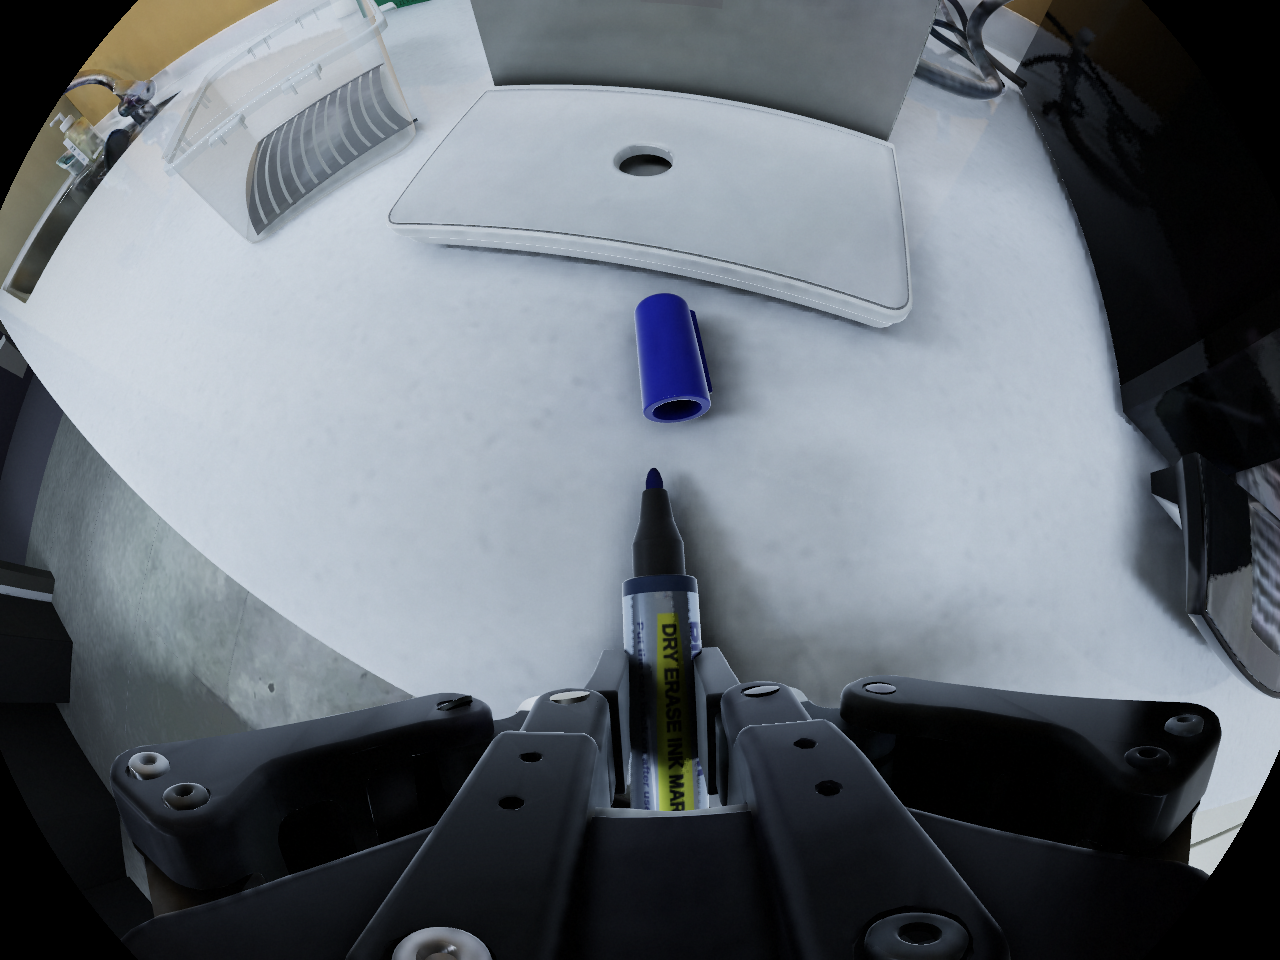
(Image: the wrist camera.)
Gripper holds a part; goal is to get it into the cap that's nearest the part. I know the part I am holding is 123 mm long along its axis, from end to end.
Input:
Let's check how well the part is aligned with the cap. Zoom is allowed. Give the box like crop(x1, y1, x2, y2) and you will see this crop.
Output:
crop(550, 400, 770, 620)
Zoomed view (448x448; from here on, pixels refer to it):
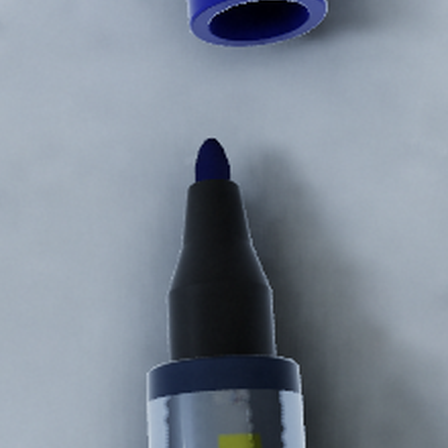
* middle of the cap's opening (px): (259, 20)
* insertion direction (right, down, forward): [-0.11, -0.96, 0.26]
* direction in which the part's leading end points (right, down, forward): [-0.04, -0.93, 0.37]
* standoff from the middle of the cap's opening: 1.46 cm
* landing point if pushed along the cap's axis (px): (197, 36)
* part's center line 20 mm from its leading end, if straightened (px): (229, 289)
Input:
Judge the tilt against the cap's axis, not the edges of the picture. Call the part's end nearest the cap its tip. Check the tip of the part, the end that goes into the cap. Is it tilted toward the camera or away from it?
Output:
Away from it
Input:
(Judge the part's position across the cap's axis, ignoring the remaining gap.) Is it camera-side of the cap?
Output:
No.
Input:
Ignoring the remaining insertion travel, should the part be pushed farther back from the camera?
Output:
No.
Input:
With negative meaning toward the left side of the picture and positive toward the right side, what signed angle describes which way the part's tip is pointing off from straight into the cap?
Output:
+3.4°
